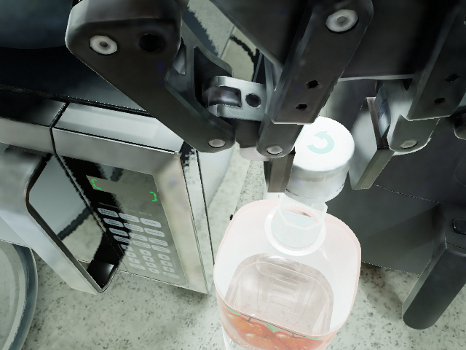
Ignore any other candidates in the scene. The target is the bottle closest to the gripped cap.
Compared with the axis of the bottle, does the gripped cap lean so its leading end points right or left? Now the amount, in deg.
1° right
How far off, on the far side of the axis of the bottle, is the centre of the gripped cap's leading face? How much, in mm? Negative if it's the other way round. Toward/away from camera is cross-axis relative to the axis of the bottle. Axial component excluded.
2
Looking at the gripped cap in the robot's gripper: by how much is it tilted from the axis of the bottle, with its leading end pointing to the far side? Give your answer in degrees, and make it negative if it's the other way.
1
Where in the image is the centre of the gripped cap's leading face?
[309, 175]
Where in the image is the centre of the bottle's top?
[302, 207]
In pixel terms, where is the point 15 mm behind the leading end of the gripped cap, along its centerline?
[313, 154]
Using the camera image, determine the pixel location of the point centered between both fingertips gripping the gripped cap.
[314, 169]
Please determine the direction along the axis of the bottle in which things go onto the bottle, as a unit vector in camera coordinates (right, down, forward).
[0.02, 0.58, 0.81]
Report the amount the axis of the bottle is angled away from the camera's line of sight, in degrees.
32
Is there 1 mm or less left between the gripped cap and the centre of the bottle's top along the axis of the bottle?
no
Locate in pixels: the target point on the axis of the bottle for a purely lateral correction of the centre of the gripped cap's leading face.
[309, 178]
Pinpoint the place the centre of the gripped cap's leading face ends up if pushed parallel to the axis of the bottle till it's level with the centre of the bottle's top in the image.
[302, 204]
